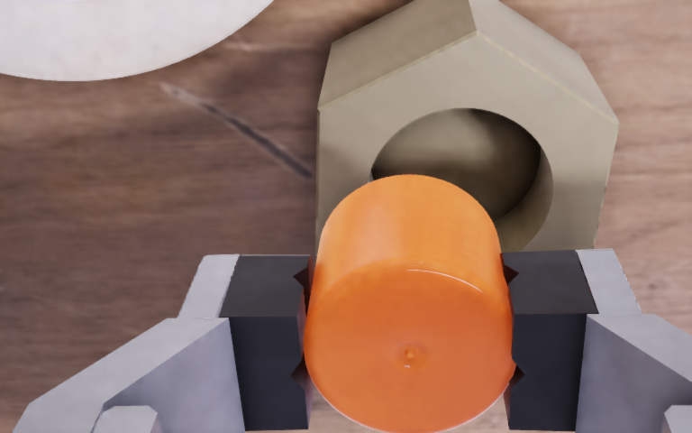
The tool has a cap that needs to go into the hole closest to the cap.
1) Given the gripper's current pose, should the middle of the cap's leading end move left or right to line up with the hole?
right
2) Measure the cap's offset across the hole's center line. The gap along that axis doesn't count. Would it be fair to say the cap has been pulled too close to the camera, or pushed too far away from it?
pulled
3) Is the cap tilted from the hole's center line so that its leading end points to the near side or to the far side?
far side
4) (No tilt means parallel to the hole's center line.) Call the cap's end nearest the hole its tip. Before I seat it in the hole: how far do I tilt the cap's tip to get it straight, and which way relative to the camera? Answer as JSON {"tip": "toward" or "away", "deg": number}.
{"tip": "toward", "deg": 2}
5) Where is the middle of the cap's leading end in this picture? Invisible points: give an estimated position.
(408,256)
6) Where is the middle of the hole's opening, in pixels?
(459,194)
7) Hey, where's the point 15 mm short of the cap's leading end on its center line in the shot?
(409,313)
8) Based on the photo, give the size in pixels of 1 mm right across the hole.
5.8
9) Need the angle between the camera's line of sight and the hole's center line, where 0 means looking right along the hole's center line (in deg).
28
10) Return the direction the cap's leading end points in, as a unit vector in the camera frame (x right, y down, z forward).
[0.06, -0.46, 0.89]
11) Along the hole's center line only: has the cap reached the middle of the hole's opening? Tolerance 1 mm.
no
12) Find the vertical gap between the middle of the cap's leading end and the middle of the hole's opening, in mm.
25.4
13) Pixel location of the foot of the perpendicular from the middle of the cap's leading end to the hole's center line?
(470,274)
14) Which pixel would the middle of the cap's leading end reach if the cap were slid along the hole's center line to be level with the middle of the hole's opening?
(407,178)
